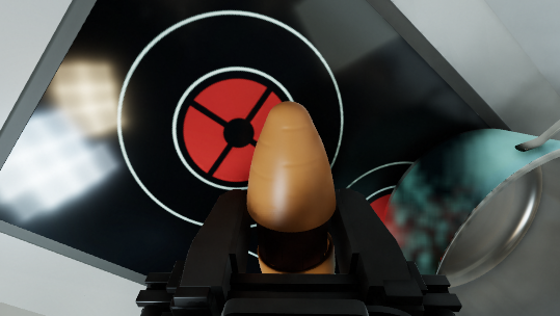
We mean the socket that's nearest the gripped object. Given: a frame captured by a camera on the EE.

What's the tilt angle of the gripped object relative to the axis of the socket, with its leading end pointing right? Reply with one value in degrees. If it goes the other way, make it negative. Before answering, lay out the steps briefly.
Leading end at [292, 242]
50 mm back along its center line: [289, 143]
If it were straight, that would be at [274, 141]
The difference has a component of 14.2 px right
At about 2.5 px/mm, that's 14.2 / 2.5 = 5.7 mm
Its tail end leans asin(5.7 / 50) = 7° that way, so its leading end points left
Answer: -7

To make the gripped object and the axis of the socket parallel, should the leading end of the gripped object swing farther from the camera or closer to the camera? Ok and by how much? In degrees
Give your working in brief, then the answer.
Leading end at [292, 242]
50 mm back along its center line: [289, 143]
If it were straight, that would be at [274, 141]
The difference has a component of 3.0 px closer to the camera
At about 0.77 px/mm, that's 3.0 / 0.77 = 3.9 mm
Its tail end leans asin(3.9 / 50) = 4° that way, so its leading end points farther from the camera
Answer: 4° closer

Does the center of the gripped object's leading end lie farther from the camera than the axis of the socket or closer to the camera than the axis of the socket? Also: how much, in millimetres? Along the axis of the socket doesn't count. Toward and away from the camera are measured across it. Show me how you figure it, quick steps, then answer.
Leading end at [292, 242], socket at [294, 243]
Gap along the axis ≈ 4.7 mm
Pushed straight in, it lands at [294, 250]
Its miss has a component of 7.2 px closer to the camera
Scale that way ≈ 1.44 px/mm
Offset = 7.2 / 1.44 = 5.0 mm
Answer: 5.0 mm closer
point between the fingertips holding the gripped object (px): [290, 206]
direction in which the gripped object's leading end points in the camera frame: [0.05, 0.93, 0.38]
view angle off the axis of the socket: 51°
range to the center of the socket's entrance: 13.7 cm
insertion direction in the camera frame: [0.17, 0.94, 0.30]
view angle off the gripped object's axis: 47°
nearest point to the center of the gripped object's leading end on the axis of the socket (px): [293, 235]
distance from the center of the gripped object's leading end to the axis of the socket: 5.1 mm
